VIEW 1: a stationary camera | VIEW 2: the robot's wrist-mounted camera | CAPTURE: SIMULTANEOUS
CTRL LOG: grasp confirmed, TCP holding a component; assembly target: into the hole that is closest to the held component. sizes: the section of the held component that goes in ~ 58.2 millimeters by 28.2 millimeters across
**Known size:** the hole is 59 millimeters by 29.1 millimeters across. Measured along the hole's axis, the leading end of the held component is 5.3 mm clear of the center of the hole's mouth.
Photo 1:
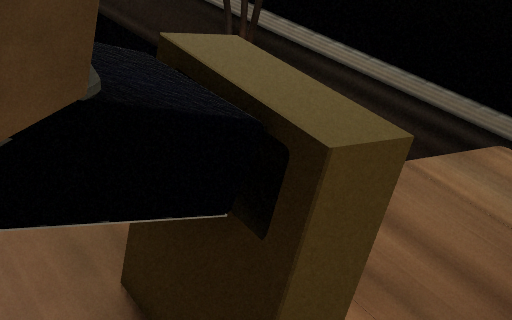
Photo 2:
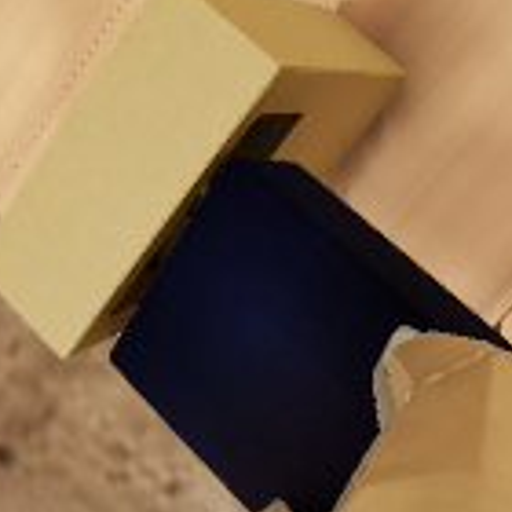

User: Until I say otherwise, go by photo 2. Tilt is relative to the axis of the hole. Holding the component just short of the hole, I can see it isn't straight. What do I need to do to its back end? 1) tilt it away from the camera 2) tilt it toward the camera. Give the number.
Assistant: 1
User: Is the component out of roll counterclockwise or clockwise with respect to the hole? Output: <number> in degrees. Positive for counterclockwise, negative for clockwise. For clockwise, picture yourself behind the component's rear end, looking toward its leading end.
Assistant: +1
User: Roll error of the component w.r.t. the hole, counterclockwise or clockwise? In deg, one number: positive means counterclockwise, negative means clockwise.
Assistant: +1
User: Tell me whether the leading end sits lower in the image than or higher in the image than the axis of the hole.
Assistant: Lower
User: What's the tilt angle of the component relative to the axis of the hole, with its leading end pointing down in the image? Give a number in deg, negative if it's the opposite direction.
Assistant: 0
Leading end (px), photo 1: (188, 127)
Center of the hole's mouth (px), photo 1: (215, 147)
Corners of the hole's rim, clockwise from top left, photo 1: (173, 65), (291, 149), (264, 243), (159, 146)
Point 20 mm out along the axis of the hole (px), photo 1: (156, 154)
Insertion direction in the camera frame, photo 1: [0.77, -0.11, 0.63]
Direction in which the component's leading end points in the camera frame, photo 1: [0.65, 0.03, 0.76]
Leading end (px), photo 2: (196, 257)
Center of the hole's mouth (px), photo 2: (206, 213)
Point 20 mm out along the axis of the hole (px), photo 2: (270, 272)
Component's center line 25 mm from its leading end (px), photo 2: (272, 329)
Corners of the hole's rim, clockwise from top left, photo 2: (258, 114), (306, 111), (166, 292), (106, 317)
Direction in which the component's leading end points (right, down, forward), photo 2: [-0.69, -0.62, 0.37]
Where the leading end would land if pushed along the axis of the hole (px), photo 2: (180, 241)
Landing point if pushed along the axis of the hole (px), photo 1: (202, 126)
